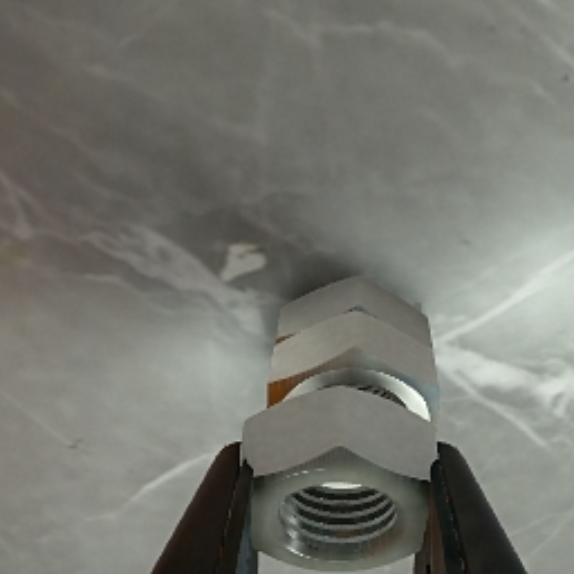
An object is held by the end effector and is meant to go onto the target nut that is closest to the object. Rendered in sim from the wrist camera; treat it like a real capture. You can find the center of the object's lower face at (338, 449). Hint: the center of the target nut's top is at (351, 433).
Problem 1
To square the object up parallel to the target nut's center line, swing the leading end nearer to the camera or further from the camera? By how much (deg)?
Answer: 10.8 degrees further
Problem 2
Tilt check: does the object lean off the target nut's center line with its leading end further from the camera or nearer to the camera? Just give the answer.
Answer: Nearer
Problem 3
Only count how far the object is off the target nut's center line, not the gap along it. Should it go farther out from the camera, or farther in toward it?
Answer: Farther out from the camera, 2.5 mm.
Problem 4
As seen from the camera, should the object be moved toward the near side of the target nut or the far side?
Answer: far
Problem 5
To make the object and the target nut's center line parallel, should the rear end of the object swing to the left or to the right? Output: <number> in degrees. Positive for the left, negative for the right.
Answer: 0.3
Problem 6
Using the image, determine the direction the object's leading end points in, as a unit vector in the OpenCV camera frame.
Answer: [0.01, -0.53, 0.85]
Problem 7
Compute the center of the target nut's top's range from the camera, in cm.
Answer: 11.5 cm
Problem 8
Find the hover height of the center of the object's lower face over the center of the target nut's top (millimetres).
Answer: 6.6
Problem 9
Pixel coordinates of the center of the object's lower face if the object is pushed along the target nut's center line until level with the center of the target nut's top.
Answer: (339, 419)
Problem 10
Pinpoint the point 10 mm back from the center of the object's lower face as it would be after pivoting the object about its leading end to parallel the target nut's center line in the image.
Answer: (337, 502)
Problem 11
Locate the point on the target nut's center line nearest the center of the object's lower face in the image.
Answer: (351, 464)
